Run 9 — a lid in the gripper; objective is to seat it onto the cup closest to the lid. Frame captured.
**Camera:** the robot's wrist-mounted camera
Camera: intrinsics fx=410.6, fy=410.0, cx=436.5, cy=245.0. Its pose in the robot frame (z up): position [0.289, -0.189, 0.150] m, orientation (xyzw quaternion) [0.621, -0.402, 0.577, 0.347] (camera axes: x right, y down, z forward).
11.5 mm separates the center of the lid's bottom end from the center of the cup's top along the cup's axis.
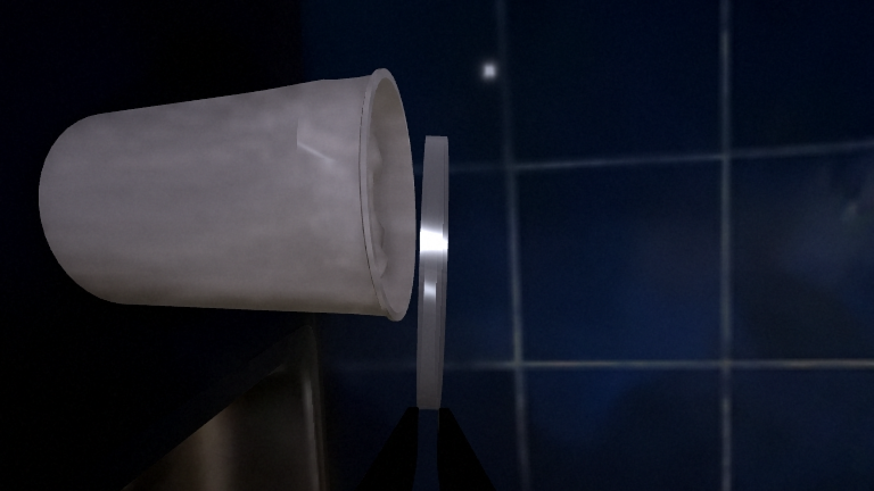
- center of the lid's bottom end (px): [422, 269]
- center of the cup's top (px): [398, 198]
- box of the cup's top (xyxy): [365, 68, 415, 321]
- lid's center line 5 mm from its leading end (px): [434, 270]
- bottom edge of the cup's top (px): [402, 318]
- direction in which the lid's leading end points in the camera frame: [-1.00, -0.03, -0.01]
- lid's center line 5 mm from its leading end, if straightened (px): [434, 269]
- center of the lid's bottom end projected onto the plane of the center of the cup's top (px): [397, 270]
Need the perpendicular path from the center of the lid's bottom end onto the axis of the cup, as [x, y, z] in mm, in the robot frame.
[33.1, 7.2, 0.0]
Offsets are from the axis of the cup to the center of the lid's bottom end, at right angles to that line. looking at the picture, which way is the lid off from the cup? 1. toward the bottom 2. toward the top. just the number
1
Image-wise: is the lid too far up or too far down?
Too far down
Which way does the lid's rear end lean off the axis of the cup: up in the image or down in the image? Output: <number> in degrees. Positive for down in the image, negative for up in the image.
4
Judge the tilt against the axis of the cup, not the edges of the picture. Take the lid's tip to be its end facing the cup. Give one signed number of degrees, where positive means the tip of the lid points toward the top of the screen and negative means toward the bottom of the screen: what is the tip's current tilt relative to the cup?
4
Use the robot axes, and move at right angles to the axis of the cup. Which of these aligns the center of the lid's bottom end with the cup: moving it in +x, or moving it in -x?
+x
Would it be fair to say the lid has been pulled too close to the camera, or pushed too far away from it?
pulled
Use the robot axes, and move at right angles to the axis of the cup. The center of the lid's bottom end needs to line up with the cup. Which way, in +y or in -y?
+y
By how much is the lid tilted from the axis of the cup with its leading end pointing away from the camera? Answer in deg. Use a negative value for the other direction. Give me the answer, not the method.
-6
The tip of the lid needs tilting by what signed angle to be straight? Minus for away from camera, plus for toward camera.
-6°
